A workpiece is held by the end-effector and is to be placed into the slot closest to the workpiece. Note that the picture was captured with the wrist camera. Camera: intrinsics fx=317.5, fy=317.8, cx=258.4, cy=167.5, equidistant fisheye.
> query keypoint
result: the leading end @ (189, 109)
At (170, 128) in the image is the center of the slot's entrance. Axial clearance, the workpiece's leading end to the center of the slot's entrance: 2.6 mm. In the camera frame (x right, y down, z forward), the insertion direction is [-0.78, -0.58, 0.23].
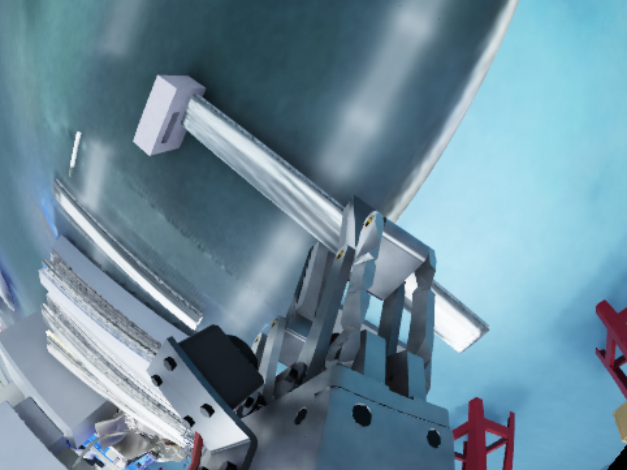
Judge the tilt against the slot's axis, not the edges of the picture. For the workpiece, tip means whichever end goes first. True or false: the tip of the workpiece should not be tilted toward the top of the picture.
True
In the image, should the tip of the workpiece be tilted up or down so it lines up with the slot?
down
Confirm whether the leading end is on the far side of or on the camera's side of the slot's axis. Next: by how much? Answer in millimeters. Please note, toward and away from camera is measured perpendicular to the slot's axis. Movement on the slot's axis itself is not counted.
far side, 1.3 mm
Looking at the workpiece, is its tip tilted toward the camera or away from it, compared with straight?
away
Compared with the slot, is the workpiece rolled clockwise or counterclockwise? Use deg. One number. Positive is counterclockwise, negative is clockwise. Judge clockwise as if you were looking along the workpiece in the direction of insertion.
0
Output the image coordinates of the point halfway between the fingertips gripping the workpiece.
(343, 233)
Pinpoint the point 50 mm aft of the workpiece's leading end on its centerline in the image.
(236, 146)
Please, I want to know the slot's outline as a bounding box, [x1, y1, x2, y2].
[160, 111, 180, 143]
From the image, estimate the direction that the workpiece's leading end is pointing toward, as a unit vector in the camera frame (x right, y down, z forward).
[-0.74, -0.60, 0.30]
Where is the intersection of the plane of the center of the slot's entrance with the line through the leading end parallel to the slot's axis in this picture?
(186, 107)
